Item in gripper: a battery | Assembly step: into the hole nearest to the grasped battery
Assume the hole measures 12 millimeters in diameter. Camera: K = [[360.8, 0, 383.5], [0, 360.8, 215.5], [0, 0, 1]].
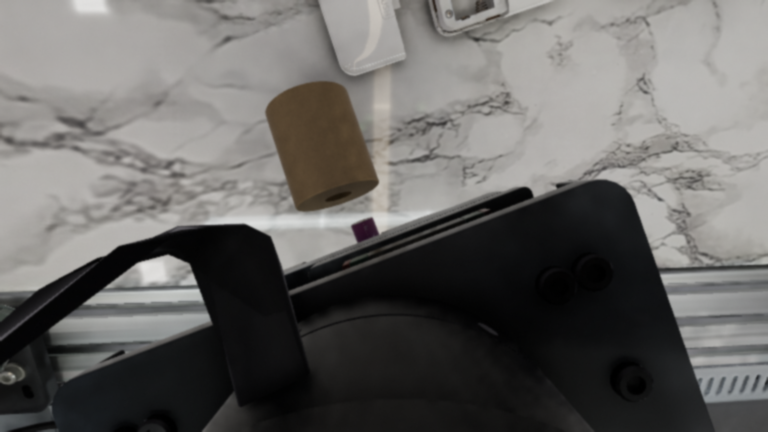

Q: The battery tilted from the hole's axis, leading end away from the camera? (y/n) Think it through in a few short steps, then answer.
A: If it were straight, the battery would be seen about 83° from end-on
It's seen about 94° from end-on
Its rear end leans 94 - 83 = 11° away from the camera, so its leading end points toward the camera
Final answer: No

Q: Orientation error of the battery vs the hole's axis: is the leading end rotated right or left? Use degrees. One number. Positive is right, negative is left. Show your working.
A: Leading end at [361, 220]
10 mm back along its center line: [369, 241]
If it were straight, that would be at [368, 242]
The difference has a component of 1.2 px right
At about 2.34 px/mm, that's 1.2 / 2.34 = 0.5 mm
Its rear end leans asin(0.5 / 10) = 3° that way, so its leading end points left
Final answer: -3

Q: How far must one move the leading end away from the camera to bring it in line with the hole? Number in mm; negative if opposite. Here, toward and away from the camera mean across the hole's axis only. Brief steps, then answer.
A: Leading end at [361, 220], hole at [338, 196]
Gap along the axis ≈ 13.3 mm
Pushed straight in, it lands at [351, 191]
Its miss has a component of 0.9 px toward the camera
Scale that way ≈ 0.47 px/mm
Offset = 0.9 / 0.47 = 1.9 mm
Final answer: 1.9
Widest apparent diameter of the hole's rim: 28 px
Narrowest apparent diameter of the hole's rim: 6 px
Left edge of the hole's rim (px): [325, 201]
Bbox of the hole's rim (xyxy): [325, 191, 351, 201]
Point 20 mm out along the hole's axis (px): [353, 239]
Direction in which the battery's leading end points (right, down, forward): [-0.36, -0.93, -0.08]
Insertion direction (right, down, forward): [-0.33, -0.94, 0.11]
